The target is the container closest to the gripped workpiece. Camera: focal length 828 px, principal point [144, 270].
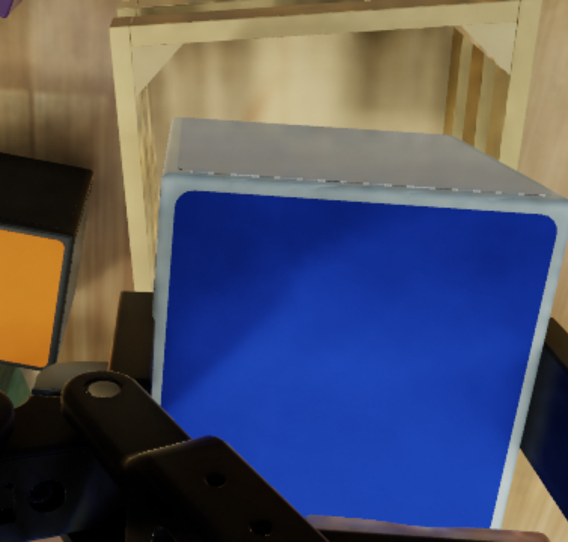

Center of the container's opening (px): [314, 281]
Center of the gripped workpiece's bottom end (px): [296, 258]
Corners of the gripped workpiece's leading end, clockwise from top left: [172, 115], [454, 134], [409, 388], [154, 369]
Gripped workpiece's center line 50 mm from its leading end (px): [324, 331]
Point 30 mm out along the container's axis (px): [327, 336]
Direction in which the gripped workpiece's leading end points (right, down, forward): [0.06, -0.32, 0.95]
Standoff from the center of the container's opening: 24.2 mm
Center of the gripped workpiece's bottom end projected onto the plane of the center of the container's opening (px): [287, 219]
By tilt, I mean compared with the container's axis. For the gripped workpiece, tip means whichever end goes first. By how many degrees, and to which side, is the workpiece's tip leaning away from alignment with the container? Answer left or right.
3.2 degrees, left
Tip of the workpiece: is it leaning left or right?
Left.
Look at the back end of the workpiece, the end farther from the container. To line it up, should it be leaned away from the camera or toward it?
Away
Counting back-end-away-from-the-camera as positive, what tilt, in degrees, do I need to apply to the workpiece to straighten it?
10.1 degrees
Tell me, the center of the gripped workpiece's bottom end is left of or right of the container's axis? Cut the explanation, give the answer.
Left
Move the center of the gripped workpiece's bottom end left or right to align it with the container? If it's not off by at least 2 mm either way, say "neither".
Right
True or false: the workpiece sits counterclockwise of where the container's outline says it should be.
False.
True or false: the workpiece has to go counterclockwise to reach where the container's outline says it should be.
True.
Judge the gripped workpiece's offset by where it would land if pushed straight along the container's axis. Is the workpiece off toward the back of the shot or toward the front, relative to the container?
Toward the front
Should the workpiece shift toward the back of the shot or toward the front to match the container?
Toward the back
